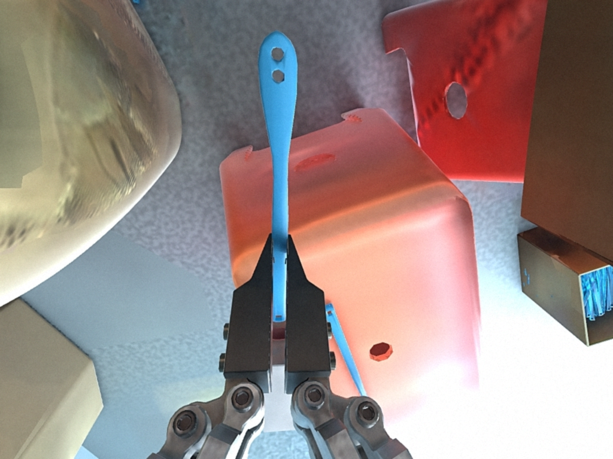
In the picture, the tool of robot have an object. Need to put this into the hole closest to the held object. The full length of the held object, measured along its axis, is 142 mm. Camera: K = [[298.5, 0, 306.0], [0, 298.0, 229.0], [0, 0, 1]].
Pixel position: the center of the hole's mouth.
[278, 333]
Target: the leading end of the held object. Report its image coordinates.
[278, 318]
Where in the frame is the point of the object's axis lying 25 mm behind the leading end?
[278, 292]
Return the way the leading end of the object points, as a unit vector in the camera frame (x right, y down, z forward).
[-0.07, 0.74, 0.67]
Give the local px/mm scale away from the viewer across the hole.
1.2
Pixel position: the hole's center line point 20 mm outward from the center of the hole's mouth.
[278, 305]
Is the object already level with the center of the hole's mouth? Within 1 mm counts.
no
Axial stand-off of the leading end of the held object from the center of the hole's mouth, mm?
10 mm
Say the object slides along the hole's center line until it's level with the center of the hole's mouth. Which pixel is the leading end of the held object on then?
[278, 331]
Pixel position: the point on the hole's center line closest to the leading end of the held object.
[278, 320]
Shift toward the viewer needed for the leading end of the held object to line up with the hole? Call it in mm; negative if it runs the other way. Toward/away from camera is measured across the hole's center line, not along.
+2
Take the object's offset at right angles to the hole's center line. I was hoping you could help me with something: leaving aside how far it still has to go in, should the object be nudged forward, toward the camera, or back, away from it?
forward
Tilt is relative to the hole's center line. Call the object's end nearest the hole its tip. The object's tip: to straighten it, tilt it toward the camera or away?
Toward, by 20°.
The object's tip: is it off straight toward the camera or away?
Away, by 20°.
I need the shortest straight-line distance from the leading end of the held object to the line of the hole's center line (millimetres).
2
